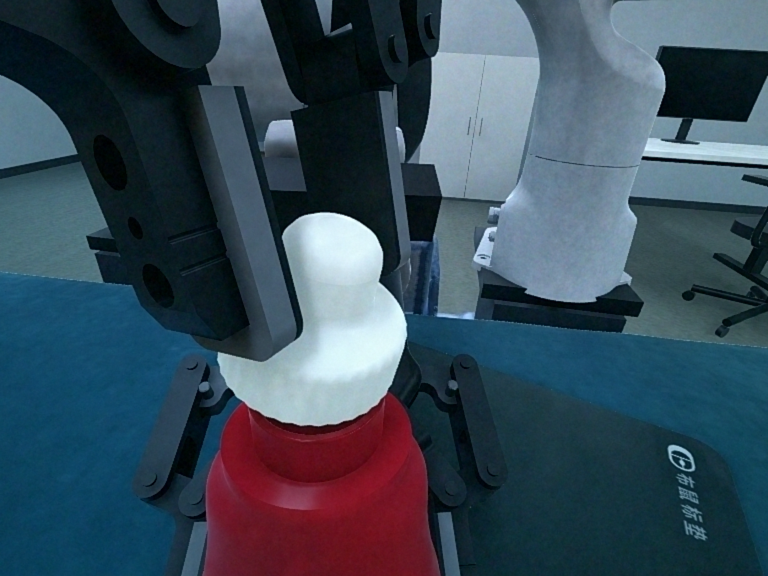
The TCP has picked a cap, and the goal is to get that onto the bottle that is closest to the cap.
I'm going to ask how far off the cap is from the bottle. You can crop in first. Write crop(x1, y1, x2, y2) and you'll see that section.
crop(130, 160, 500, 530)
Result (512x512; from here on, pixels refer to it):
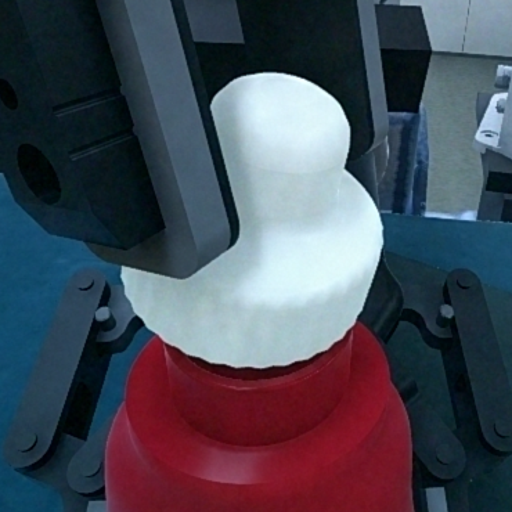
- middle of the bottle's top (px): [260, 313]
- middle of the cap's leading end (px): [250, 265]
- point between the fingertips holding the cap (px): [250, 152]
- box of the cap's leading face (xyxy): [121, 190, 365, 369]
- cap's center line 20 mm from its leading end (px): [271, 166]
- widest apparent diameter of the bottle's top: 193 px
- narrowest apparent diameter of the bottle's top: 131 px
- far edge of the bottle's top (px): [258, 257]
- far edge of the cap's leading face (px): [251, 191]
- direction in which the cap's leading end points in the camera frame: [-0.26, 0.79, 0.55]
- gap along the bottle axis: 6.2 mm
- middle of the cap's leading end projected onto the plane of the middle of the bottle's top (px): [251, 294]
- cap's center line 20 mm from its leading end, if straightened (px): [245, 153]
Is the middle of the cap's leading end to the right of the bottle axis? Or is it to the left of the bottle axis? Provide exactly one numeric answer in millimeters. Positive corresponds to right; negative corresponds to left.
-1.4
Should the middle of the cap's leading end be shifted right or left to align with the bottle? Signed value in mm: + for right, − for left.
1.4
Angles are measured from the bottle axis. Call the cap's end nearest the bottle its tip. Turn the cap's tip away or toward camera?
toward
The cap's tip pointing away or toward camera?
away
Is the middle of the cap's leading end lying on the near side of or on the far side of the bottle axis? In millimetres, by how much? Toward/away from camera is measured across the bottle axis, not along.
4.8 mm to the far side
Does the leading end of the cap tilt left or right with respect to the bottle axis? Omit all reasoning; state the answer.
left
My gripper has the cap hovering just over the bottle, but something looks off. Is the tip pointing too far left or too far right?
Too far left.
